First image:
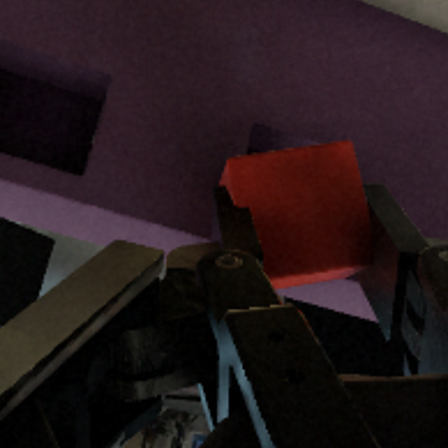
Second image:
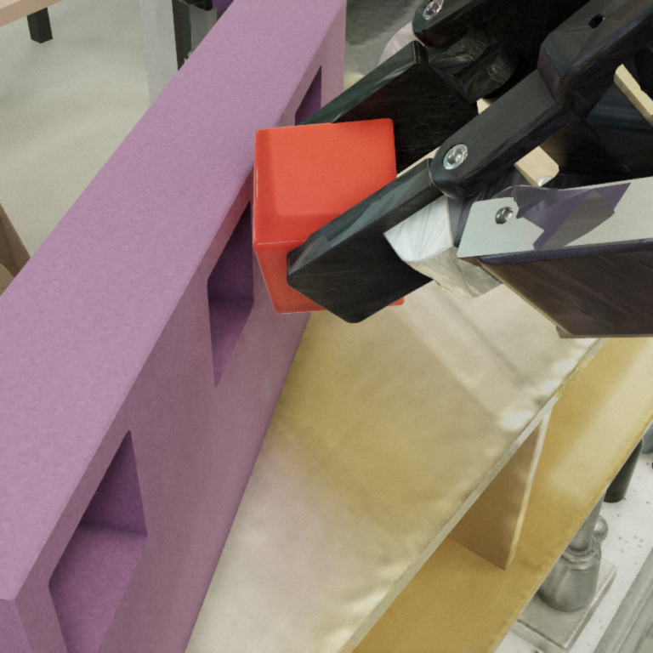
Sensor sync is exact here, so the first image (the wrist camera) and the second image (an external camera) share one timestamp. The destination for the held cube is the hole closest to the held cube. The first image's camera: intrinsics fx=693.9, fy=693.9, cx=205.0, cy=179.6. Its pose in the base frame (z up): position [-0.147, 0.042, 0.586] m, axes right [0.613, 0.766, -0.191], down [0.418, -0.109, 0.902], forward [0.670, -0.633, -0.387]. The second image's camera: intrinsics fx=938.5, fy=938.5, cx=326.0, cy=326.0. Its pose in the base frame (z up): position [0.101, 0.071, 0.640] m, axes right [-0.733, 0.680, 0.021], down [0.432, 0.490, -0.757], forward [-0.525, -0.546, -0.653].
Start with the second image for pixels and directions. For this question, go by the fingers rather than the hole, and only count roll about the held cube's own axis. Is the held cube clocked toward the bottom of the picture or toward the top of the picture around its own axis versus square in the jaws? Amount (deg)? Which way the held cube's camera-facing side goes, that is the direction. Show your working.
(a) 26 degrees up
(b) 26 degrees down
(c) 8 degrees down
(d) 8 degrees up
Across its leading end, its midline runs from [263, 283] to [265, 169]
Square in the fingers, that would run from [262, 277] to [266, 175]
So it's rolled about 8° toward the bottom of the picture
Final answer: c
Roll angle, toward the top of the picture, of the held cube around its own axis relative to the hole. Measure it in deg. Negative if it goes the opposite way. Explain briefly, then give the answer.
Across its leading end, its midline runs from [263, 283] to [265, 169]
Matched to the hole, that would run from [259, 264] to [269, 188]
So it's rolled about 22° toward the bottom of the picture
Final answer: -22
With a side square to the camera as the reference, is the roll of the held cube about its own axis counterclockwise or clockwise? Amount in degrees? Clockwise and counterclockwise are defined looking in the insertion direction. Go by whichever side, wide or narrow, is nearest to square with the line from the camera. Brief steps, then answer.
Across its leading end, its midline runs from [263, 283] to [265, 169]
Square to the camera, that would run from [270, 292] to [258, 154]
So it's rolled about 35° clockwise
Final answer: clockwise, 35 degrees
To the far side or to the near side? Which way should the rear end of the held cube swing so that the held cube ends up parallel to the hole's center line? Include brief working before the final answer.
If it were straight, the held cube would be seen about 77° from end-on
It's seen about 82° from end-on
Its rear end leans 82 - 77 = 5° to the far side, so its leading end points to the near side
Final answer: near side
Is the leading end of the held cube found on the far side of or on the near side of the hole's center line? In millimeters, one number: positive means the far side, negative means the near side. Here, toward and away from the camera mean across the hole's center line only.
-7.1
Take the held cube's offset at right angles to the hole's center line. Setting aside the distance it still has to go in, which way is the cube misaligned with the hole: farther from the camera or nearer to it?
Nearer
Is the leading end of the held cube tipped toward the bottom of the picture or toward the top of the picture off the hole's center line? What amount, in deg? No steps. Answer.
down, 13 degrees
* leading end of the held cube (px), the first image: [281, 232]
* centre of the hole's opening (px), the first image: [295, 186]
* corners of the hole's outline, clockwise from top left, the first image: [252, 121], [352, 154], [339, 253], [233, 221]
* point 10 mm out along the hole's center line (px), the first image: [310, 174]
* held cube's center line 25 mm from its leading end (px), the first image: [299, 212]
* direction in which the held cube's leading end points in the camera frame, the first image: [-0.06, 0.26, 0.96]
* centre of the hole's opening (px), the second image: [232, 294]
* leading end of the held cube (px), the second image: [264, 224]
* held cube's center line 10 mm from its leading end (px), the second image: [310, 220]
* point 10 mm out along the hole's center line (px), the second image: [275, 300]
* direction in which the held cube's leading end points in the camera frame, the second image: [-0.99, 0.07, 0.08]
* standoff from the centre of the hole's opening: 6.6 mm
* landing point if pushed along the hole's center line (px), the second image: [235, 220]
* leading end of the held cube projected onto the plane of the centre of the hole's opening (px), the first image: [271, 238]
